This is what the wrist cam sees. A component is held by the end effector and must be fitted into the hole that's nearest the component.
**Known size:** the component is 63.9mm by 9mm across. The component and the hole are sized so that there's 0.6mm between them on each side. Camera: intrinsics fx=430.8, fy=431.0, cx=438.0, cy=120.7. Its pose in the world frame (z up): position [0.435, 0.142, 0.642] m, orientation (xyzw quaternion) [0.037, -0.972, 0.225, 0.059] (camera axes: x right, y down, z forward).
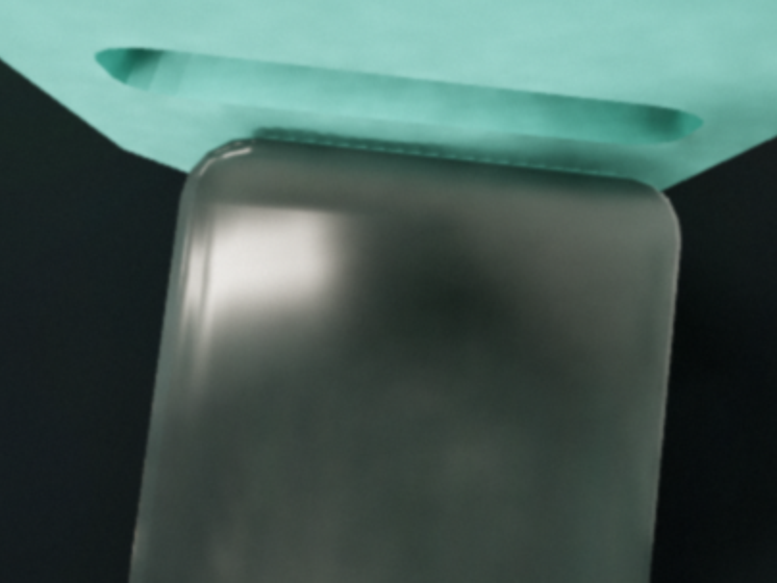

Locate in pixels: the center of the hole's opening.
(419, 103)
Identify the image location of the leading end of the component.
(453, 157)
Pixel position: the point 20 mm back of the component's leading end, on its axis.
(435, 311)
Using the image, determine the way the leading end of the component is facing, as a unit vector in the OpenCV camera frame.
[0.11, -0.99, 0.04]
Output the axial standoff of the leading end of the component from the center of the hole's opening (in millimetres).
2.0
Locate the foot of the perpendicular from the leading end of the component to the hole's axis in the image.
(418, 119)
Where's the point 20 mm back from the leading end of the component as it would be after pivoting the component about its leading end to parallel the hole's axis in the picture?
(447, 326)
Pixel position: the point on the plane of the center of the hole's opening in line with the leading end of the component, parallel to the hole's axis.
(453, 142)
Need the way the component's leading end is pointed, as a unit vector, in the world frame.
[-0.02, -0.91, 0.41]
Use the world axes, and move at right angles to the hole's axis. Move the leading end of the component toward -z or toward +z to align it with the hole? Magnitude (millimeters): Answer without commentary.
10.0 mm +z
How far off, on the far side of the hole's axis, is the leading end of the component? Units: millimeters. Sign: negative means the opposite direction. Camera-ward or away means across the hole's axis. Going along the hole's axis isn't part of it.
+10.6
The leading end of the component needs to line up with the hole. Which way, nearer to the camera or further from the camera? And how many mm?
10.6 mm nearer
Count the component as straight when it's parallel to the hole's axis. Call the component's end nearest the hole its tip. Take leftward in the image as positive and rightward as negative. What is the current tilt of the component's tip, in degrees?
-4°
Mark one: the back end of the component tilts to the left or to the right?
left
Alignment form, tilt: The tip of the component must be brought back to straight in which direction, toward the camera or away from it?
The tip must be brought back 24° away from the camera.
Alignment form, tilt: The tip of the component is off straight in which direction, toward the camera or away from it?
The tip is off straight by 24° toward the camera.
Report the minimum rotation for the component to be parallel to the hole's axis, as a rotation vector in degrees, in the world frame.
[24, 0, 1]
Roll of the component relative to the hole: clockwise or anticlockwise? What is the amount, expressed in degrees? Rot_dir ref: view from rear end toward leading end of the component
1° clockwise
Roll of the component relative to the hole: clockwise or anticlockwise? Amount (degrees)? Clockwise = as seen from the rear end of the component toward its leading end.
1° clockwise
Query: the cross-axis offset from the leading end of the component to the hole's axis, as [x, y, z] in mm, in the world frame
[5.5, 0.0, 10.0]
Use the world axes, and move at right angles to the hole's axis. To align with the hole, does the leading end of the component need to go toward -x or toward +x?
+x
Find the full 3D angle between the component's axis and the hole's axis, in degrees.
24
